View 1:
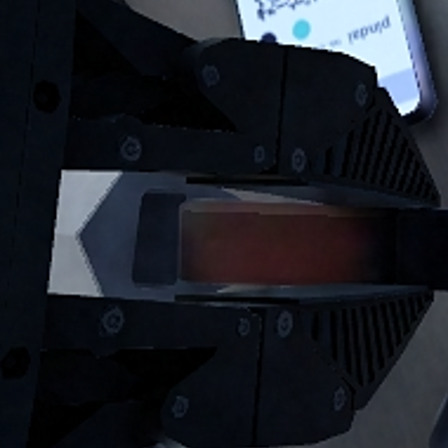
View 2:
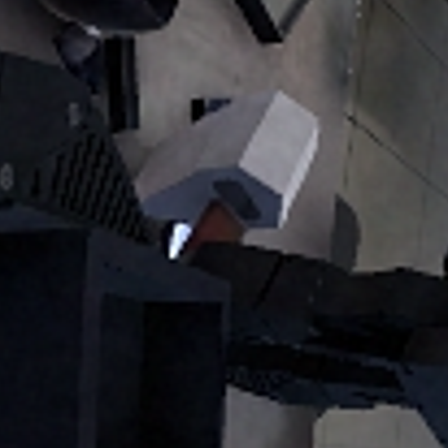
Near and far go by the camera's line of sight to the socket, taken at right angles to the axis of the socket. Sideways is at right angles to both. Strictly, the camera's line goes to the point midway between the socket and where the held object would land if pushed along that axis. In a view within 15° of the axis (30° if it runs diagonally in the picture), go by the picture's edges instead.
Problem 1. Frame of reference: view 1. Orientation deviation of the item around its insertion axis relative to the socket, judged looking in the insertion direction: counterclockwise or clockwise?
counterclockwise

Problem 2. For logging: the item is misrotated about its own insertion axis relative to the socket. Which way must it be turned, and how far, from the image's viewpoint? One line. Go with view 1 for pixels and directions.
clockwise 7 degrees

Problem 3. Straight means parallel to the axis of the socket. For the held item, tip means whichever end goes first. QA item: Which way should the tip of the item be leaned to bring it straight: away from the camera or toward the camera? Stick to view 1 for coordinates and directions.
The tip should be leaned 7° away from the camera.

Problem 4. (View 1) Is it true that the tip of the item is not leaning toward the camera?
No
